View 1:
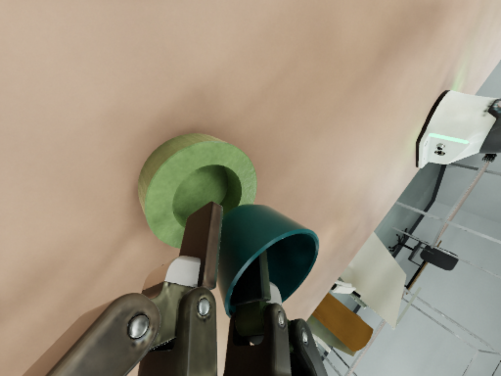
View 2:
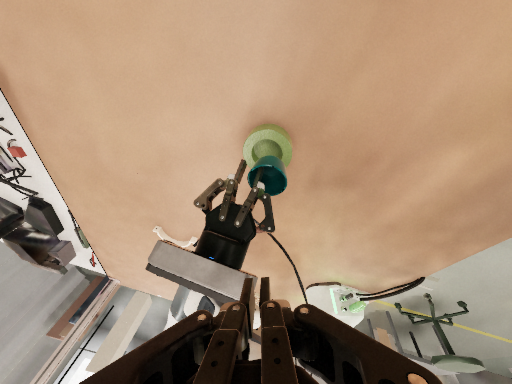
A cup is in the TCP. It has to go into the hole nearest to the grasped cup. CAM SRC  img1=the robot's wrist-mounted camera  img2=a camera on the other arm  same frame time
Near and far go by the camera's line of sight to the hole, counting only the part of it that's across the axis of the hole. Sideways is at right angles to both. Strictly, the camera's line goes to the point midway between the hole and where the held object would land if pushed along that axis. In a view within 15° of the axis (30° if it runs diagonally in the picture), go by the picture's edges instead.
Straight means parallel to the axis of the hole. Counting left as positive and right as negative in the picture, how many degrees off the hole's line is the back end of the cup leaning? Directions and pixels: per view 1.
5°
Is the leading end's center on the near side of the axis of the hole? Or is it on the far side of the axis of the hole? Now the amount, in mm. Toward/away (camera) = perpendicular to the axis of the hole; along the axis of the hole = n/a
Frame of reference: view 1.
12.7 mm to the far side
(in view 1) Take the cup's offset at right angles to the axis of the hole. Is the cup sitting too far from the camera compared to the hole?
Yes
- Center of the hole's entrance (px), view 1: x=210, y=200
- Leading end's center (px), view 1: x=240, y=229
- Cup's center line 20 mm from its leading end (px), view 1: x=254, y=248
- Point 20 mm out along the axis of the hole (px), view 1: x=222, y=211
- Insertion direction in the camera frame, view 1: [-0.58, -0.38, 0.72]
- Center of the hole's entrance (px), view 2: x=266, y=154
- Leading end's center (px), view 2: x=270, y=166
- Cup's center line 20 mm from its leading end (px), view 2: x=269, y=172
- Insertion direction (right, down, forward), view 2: [0.17, -0.62, 0.77]
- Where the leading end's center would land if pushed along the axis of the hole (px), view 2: x=272, y=157
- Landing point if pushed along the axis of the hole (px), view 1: x=219, y=208
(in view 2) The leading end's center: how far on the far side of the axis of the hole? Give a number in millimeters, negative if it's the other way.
2.8
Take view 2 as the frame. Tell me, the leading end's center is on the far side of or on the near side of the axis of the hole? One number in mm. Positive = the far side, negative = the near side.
2.8
